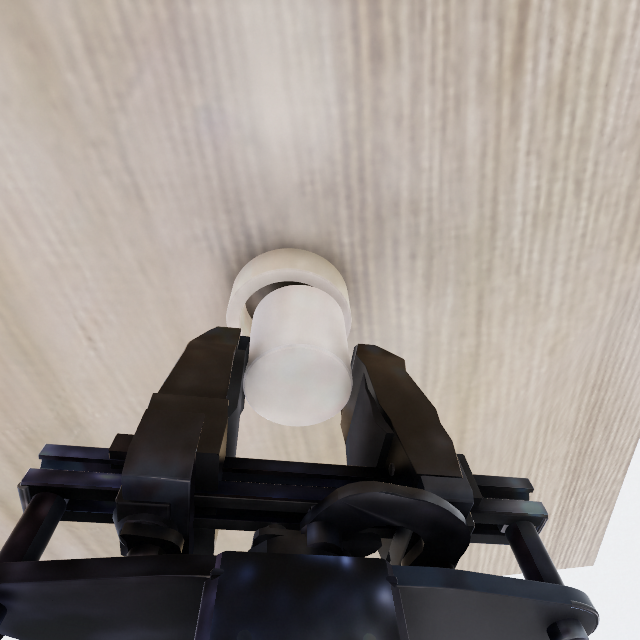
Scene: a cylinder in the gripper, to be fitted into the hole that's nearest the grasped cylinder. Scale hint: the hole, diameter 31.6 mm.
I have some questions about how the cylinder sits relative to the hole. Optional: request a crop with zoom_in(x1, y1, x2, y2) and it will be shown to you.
zoom_in(190, 220, 390, 420)
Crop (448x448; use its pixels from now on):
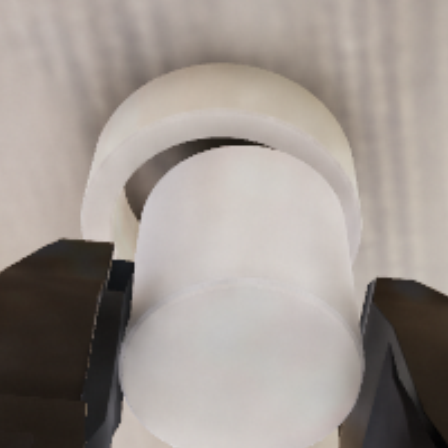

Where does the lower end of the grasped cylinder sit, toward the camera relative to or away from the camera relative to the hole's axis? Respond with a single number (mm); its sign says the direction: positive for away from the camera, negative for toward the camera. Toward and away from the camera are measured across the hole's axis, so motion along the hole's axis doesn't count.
-3.1

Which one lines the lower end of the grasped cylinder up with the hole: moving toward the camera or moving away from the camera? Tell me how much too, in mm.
3.1 mm away

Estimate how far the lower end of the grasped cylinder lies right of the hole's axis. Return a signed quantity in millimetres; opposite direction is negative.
3.0

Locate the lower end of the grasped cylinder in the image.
(243, 234)

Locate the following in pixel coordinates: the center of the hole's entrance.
(222, 234)

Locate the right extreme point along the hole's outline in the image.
(332, 236)

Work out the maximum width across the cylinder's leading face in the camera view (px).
205

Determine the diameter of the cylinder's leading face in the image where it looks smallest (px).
169

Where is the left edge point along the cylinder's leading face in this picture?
(140, 231)

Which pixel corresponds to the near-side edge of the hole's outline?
(223, 138)

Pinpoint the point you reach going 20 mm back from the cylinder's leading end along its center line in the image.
(242, 323)

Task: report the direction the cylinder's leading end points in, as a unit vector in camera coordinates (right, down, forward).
[-0.03, -0.55, 0.83]

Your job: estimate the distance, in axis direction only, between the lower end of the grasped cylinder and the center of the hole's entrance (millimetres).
4.3

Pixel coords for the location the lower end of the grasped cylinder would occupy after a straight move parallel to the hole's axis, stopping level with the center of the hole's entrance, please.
(243, 217)
